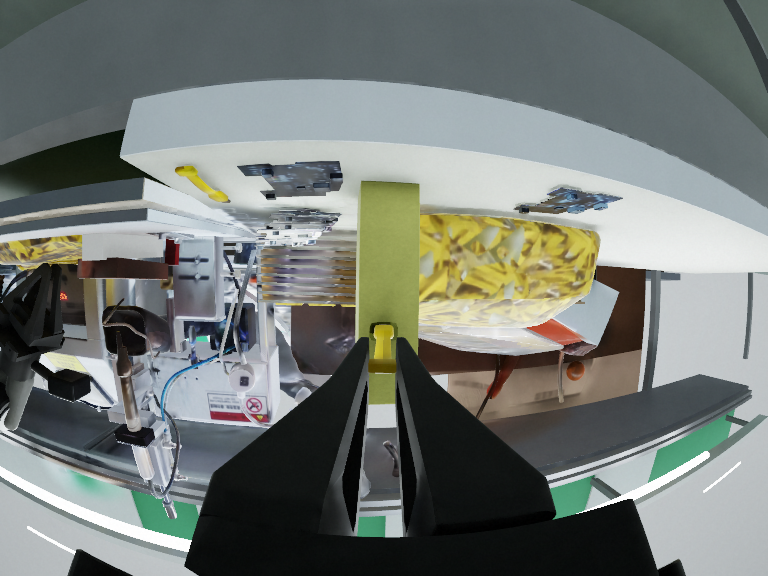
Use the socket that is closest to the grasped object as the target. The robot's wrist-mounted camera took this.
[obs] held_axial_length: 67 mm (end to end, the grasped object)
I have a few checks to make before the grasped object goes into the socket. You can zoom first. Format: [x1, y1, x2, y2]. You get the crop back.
[330, 280, 430, 380]
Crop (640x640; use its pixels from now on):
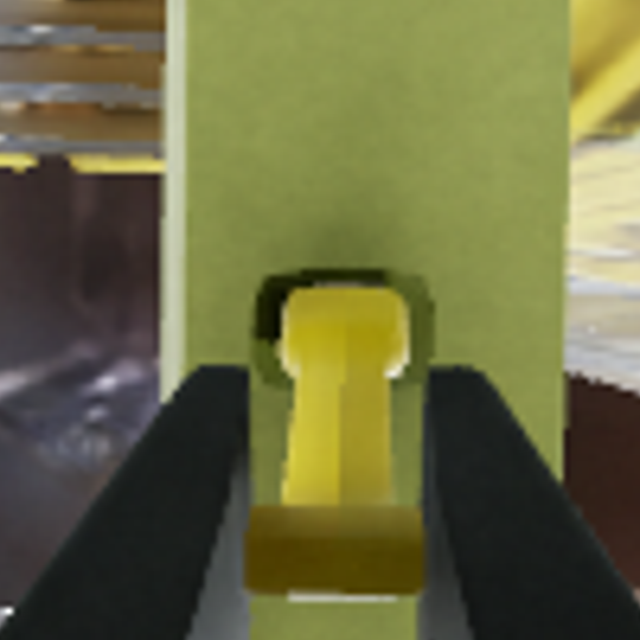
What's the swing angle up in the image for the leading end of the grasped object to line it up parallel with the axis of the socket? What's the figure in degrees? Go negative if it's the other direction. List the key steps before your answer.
Leading end at [346, 293]
50 mm back along its center line: [339, 474]
If it were straight, that would be at [447, 396]
The difference has a component of 77.7 px down in the image
At about 16.38 px/mm, that's 77.7 / 16.38 = 4.7 mm
Its tail end leans asin(4.7 / 50) = 5° that way, so its leading end points up in the image
Answer: -5
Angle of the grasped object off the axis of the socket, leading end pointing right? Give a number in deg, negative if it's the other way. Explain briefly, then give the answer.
Leading end at [346, 293]
50 mm back along its center line: [339, 474]
If it were straight, that would be at [447, 396]
The difference has a component of 106.2 px left
At about 16.6 px/mm, that's 106.2 / 16.6 = 6.4 mm
Its tail end leans asin(6.4 / 50) = 7° that way, so its leading end points right
Answer: 7
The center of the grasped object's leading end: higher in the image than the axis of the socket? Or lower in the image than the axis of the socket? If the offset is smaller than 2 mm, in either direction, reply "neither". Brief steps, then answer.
Leading end at [346, 293], socket at [343, 331]
Gap along the axis ≈ 2.1 mm
Pushed straight in, it lands at [343, 290]
Its miss has a component of 40.4 px up in the image
Scale that way ≈ 11.84 px/mm
Offset = 40.4 / 11.84 = 3.4 mm
Answer: higher
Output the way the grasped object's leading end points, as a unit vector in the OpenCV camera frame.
[0.01, -0.11, 0.99]
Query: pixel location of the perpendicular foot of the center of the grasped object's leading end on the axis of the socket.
[347, 334]
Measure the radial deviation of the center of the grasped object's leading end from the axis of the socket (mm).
3.4
